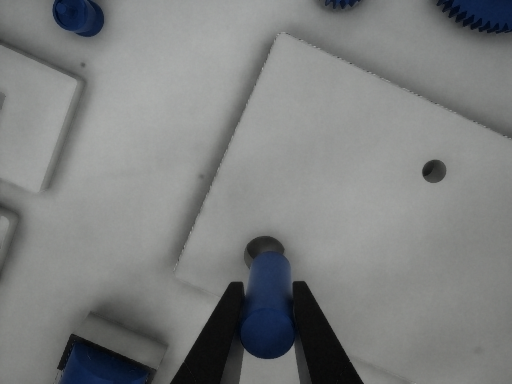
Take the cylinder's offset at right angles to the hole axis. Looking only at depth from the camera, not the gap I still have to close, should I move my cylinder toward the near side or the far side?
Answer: Toward the near side.
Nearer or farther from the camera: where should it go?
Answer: nearer
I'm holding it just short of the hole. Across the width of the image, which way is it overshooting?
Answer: To the right.
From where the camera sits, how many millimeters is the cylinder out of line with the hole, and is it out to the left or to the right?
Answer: 2.6 mm, to the right
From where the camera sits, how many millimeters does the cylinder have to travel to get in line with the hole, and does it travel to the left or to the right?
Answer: 2.6 mm, to the left
